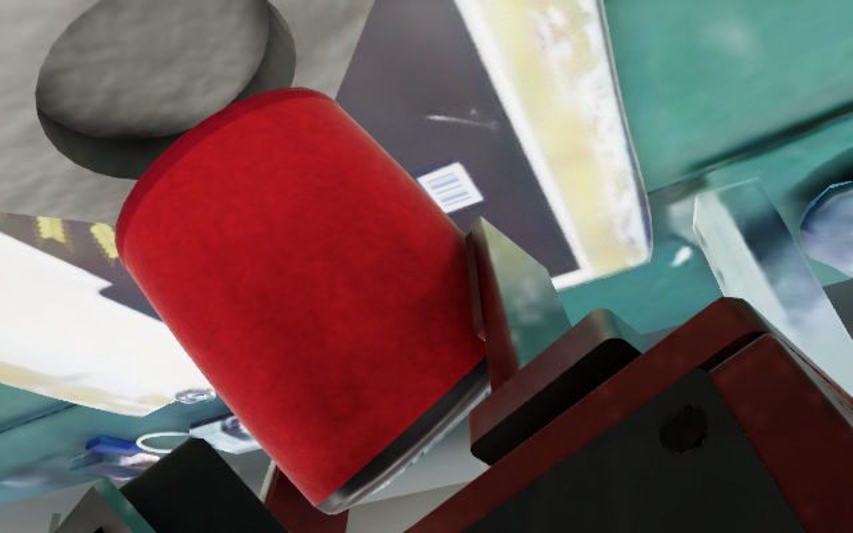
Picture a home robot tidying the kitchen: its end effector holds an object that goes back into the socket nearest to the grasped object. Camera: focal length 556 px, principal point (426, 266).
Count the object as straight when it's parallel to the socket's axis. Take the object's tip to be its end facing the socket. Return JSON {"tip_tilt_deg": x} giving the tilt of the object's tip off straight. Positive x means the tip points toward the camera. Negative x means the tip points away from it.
{"tip_tilt_deg": 5.7}

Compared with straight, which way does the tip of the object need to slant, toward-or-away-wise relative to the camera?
Away from the camera

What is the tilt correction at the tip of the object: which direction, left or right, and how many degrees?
Right, 8.0°

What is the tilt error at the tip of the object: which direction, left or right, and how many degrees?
Left, 8.0°

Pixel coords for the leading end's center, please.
(238, 186)

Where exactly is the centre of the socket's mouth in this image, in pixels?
(182, 93)

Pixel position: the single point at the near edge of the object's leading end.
(199, 118)

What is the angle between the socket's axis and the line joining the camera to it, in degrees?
47.8 degrees

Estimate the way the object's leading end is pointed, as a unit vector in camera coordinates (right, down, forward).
[-0.66, -0.73, 0.15]

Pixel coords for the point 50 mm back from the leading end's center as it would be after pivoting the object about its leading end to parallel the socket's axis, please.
(325, 326)

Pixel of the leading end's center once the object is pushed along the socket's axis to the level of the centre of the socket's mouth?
(180, 92)
